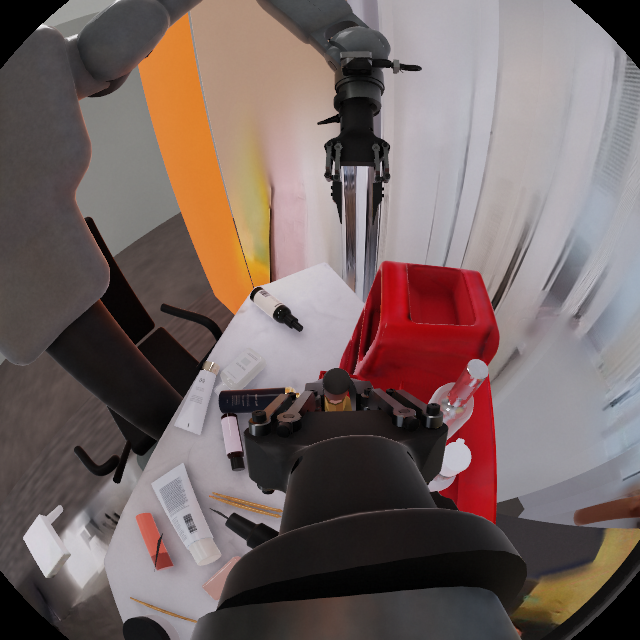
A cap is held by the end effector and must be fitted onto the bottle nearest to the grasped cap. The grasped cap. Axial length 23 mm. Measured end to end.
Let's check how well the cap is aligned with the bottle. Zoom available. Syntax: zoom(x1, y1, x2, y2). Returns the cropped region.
zoom(280, 330, 380, 430)
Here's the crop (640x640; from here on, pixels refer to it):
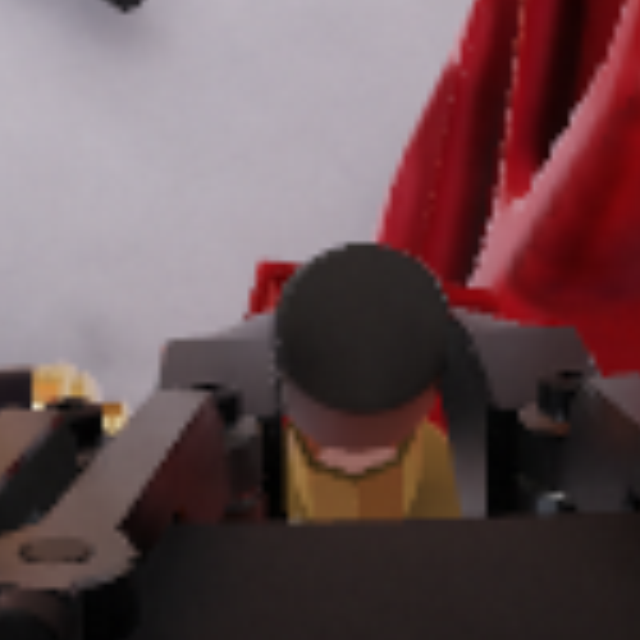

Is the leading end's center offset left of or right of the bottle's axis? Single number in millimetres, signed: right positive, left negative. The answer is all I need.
1

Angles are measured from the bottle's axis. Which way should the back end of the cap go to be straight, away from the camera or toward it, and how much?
Away from the camera, 13 degrees.

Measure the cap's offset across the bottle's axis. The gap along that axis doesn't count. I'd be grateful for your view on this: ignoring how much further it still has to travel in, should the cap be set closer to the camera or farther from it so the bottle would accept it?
closer

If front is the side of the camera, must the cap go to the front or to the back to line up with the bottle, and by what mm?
To the front, 5 mm.

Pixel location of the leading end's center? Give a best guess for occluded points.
x=356, y=373

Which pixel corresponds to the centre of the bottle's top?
x=353, y=423

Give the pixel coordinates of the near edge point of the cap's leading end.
x=361, y=454

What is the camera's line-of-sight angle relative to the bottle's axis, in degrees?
26

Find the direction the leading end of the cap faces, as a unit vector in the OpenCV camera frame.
[0.02, 0.48, 0.88]

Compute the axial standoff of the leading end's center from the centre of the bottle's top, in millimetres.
4

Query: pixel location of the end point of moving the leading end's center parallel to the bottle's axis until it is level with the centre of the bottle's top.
x=357, y=388
